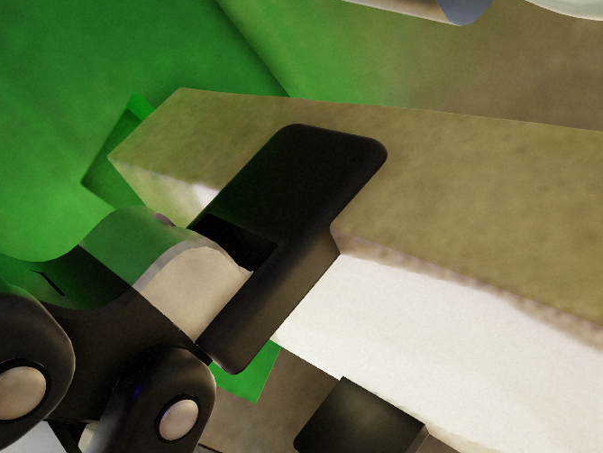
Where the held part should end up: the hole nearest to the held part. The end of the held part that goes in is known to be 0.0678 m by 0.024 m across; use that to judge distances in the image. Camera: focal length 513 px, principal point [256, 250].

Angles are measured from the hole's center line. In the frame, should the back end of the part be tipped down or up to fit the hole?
up

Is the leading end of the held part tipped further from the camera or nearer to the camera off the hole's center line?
Further

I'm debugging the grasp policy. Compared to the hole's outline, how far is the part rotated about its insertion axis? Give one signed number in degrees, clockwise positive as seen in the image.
12°

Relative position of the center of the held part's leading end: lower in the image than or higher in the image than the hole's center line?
Lower

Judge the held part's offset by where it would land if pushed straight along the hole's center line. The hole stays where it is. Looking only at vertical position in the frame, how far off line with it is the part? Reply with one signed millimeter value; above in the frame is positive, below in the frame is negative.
-1 mm

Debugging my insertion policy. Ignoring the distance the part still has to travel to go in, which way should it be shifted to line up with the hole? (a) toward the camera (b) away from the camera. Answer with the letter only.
b

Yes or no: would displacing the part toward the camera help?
No

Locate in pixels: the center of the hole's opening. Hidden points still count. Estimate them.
[201, 212]

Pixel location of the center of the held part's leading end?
[213, 220]

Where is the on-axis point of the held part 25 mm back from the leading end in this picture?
[278, 247]

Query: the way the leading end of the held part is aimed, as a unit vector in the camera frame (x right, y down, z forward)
[-0.66, -0.29, 0.69]

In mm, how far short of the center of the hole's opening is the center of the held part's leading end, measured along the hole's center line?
10 mm

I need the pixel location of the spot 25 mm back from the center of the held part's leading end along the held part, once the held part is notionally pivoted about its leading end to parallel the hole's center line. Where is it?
[284, 232]

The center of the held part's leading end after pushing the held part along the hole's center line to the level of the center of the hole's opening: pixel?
[188, 216]
